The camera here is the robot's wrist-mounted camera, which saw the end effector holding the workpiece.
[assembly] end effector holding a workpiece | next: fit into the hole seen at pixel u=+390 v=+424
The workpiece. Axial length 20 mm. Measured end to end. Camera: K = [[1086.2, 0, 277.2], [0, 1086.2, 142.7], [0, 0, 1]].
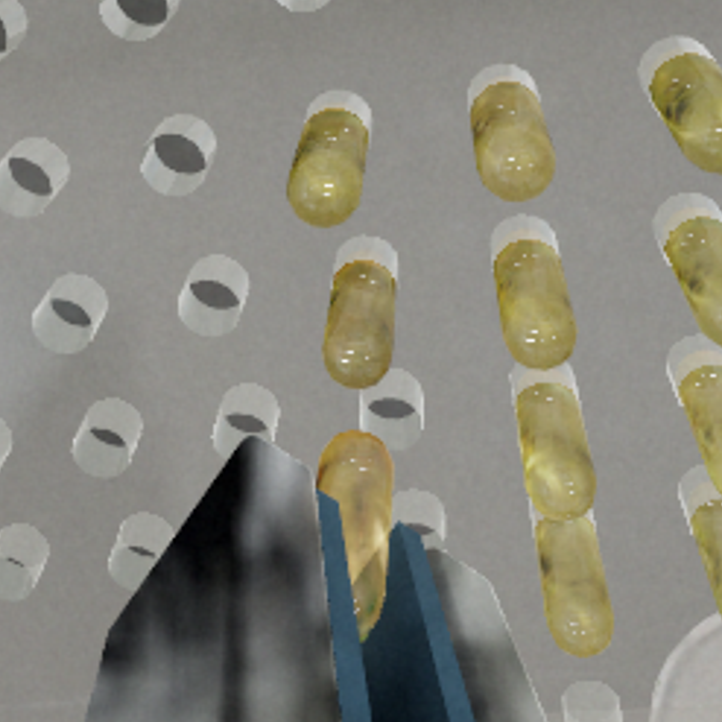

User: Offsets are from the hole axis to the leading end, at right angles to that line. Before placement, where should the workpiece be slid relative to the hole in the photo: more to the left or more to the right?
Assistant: It should be slid more to the right.

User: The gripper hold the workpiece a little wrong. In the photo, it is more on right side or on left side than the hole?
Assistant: Left side

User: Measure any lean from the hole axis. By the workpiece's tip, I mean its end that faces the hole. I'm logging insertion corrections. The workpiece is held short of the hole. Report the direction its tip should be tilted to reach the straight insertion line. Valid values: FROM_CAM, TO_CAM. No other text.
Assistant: FROM_CAM

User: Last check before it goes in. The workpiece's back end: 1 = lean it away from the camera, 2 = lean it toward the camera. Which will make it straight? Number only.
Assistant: 2

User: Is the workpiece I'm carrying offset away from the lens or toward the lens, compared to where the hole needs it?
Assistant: It's offset toward the lens.

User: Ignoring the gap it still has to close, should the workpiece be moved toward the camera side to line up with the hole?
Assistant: No

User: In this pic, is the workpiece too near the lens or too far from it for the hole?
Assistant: Too near
